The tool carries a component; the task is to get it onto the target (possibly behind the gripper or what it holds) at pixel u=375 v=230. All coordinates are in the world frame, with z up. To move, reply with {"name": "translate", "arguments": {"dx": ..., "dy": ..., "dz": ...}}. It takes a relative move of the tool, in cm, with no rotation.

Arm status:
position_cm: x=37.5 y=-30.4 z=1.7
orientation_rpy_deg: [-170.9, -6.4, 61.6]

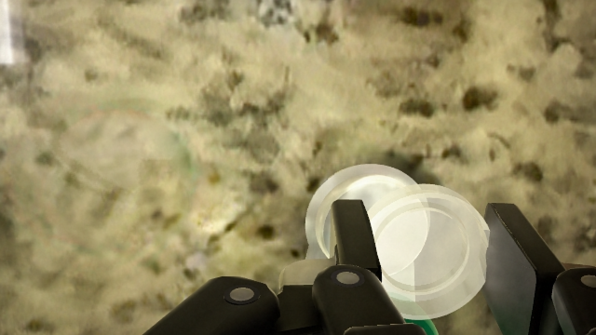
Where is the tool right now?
x=37.5 y=-30.4 z=1.7
